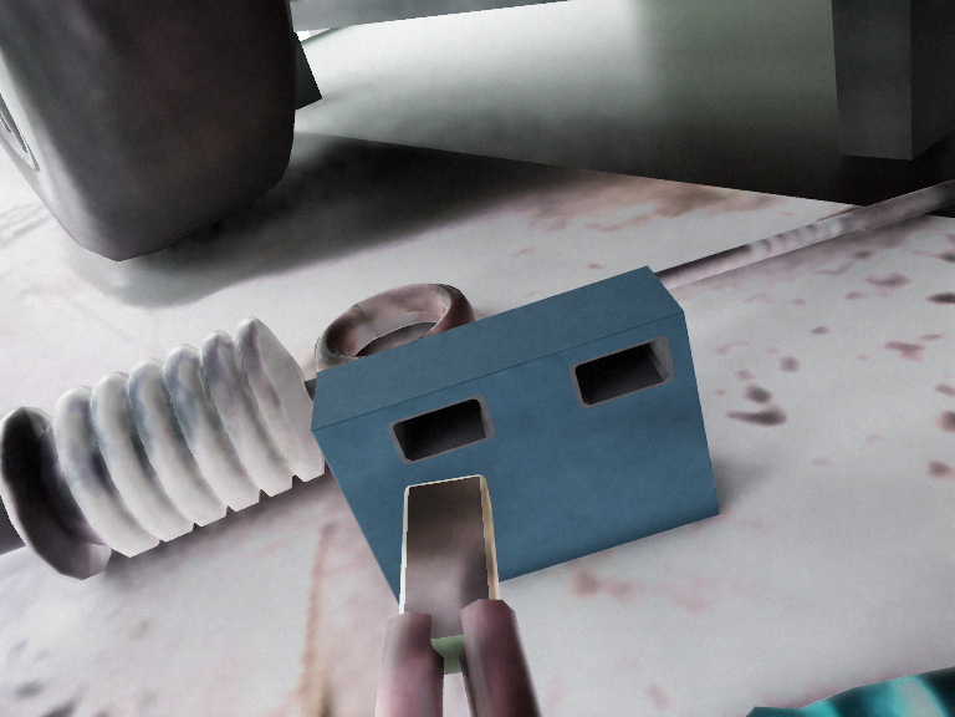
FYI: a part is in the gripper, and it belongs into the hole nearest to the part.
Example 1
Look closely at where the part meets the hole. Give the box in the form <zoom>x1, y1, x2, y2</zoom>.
<zoom>190, 197, 710, 717</zoom>
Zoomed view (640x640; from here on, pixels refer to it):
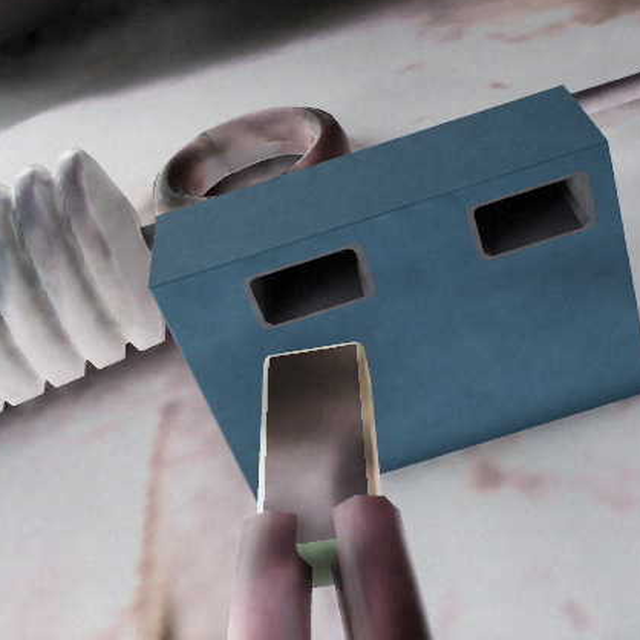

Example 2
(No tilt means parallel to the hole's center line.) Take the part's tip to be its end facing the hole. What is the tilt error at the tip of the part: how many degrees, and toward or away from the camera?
2° toward the camera

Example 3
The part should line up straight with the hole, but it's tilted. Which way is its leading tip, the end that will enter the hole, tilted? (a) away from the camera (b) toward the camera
b

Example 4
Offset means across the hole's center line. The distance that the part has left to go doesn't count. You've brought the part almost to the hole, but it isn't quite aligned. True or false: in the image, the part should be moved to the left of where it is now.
False

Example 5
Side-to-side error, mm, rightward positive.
-1.6 mm
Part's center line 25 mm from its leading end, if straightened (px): (324, 445)
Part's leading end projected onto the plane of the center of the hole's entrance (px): (303, 292)
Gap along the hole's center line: 27.8 mm
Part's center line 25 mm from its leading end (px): (324, 448)
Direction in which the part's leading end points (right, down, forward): [-0.13, -0.52, 0.84]

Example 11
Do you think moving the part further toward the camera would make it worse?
No

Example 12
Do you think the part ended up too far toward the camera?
No

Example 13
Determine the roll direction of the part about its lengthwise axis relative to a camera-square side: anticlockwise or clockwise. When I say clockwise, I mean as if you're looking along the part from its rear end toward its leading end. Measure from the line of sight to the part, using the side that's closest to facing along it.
Anticlockwise
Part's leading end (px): (313, 364)
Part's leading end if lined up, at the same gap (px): (320, 359)

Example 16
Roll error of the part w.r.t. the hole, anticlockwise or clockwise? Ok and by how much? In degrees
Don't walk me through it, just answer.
7° clockwise

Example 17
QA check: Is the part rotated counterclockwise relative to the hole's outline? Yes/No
No
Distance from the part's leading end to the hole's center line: 2.0 mm
